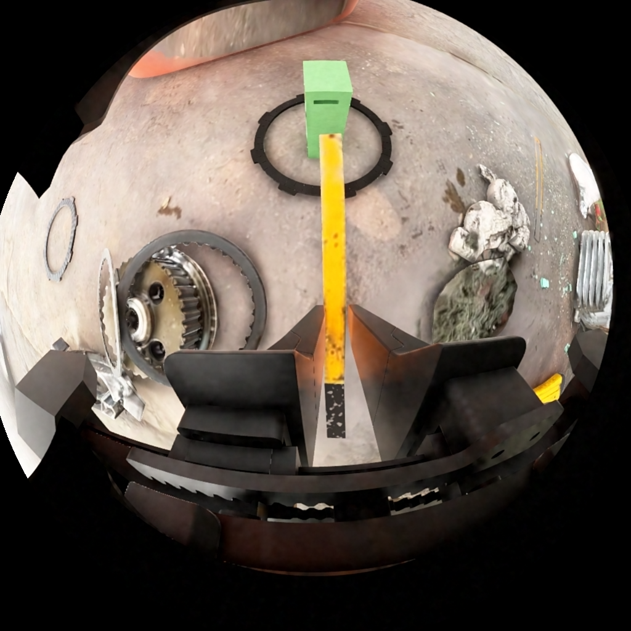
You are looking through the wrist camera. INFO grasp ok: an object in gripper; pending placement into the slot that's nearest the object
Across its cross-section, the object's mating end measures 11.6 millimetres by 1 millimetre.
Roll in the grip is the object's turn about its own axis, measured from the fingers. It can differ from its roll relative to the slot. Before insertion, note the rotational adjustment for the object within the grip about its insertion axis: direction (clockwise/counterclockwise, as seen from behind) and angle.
Clockwise, 8°
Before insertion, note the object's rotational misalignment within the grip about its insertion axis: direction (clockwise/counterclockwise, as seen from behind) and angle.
Counterclockwise, 8°
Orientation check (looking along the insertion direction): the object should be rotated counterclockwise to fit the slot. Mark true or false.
False
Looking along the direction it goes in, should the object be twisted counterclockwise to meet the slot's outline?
No.
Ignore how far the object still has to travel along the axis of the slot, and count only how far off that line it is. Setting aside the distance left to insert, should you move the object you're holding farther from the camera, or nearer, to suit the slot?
Nearer
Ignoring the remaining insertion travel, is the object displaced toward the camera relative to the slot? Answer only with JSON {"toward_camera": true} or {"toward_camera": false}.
{"toward_camera": false}
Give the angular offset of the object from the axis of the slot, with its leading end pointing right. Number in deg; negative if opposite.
+2
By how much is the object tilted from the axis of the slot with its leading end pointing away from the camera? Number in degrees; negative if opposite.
-5
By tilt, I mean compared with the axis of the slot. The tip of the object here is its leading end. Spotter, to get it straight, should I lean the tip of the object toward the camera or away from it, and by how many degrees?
Away from the camera, 5°
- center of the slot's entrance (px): [326, 102]
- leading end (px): [330, 134]
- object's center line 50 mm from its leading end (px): [334, 221]
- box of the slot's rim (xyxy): [313, 100, 339, 104]
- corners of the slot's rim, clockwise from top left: [313, 100], [339, 100], [338, 104], [313, 104]
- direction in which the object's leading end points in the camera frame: [-0.03, -0.97, -0.22]
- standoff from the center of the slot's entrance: 24.2 mm
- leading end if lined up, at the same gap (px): [329, 131]
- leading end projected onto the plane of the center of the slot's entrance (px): [326, 104]
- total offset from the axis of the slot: 2.4 mm
